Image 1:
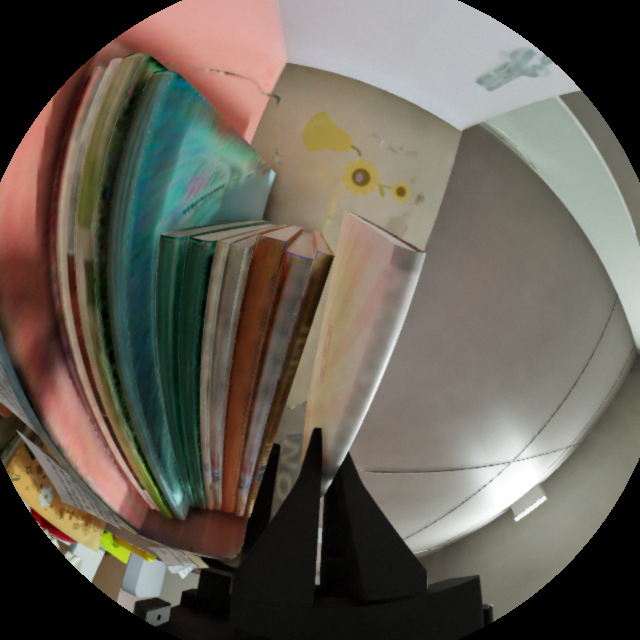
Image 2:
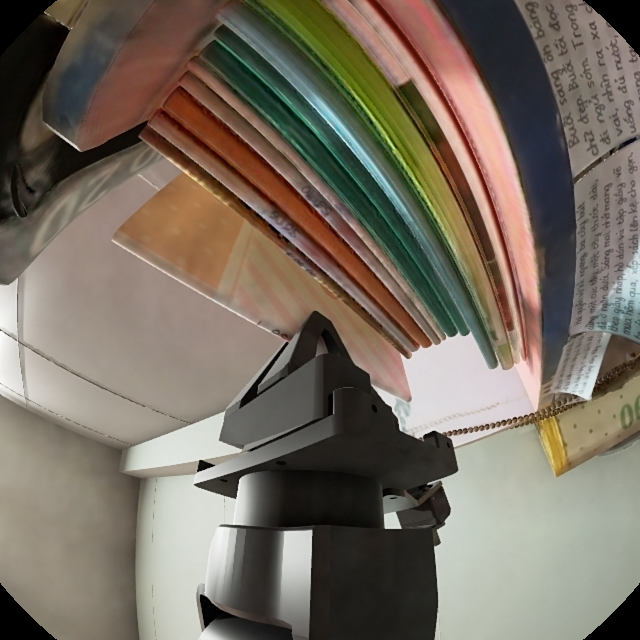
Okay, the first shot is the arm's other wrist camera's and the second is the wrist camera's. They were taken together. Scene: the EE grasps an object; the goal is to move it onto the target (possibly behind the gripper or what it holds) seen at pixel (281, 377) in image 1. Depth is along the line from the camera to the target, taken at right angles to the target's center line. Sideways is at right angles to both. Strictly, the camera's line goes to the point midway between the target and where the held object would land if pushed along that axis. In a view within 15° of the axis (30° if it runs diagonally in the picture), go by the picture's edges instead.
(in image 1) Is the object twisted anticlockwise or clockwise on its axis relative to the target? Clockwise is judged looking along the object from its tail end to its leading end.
Anticlockwise

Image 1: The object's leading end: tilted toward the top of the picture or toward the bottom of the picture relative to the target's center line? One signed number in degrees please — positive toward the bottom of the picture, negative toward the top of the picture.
5

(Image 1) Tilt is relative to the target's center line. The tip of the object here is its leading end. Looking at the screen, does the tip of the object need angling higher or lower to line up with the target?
Higher

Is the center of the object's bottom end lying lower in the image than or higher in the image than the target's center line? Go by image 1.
Higher

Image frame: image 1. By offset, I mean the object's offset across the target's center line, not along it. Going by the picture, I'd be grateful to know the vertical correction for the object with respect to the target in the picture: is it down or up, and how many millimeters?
Down, 3.0 mm

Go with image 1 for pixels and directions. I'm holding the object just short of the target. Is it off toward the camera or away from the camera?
It's off toward the camera.

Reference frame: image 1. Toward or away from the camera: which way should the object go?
Away from the camera

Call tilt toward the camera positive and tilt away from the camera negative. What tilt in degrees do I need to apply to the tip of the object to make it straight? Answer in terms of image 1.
+7°

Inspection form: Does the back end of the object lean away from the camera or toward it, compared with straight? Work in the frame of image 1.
The back end leans 7° toward the camera.
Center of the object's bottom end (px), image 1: (318, 382)
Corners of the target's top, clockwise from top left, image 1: (321, 231), (338, 256), (249, 518), (269, 403)
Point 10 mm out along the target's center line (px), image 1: (294, 380)
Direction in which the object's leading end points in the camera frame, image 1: [-0.99, -0.16, -0.05]
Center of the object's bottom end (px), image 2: (303, 259)
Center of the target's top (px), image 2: (310, 210)
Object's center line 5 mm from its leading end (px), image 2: (299, 263)
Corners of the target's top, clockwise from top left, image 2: (136, 137), (223, 93), (369, 242), (405, 360)
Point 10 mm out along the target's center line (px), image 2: (299, 218)
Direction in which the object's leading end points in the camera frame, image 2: [0.67, -0.54, -0.50]
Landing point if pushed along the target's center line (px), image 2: (329, 241)
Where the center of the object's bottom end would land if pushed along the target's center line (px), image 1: (284, 374)

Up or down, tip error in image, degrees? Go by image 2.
Up 9°

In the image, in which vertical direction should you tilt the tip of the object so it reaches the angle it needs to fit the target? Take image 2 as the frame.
Down
